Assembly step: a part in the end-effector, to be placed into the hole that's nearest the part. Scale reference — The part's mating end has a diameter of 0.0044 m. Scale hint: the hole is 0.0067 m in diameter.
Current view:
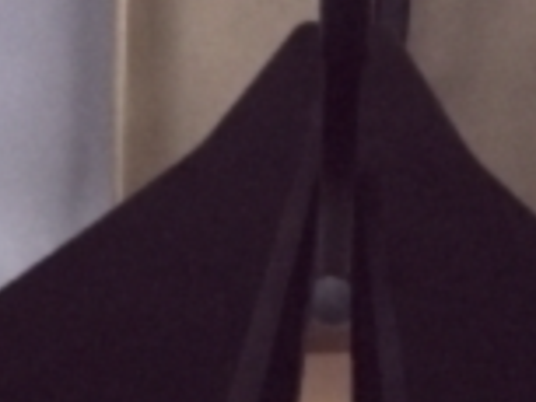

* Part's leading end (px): [335, 265]
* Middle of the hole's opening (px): [331, 300]
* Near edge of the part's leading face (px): [330, 280]
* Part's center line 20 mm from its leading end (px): [339, 178]
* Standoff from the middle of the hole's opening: 0.39 cm
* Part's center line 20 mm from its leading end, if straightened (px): [361, 178]
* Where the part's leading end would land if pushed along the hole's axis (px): [330, 280]
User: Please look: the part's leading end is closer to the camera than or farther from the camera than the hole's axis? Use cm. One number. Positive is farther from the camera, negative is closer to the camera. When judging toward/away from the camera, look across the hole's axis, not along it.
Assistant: 0.28
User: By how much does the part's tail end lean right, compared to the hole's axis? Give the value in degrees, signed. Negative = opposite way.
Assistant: -7
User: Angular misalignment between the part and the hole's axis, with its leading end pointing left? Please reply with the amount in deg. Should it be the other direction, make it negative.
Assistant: -7
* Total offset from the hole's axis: 0.29 cm
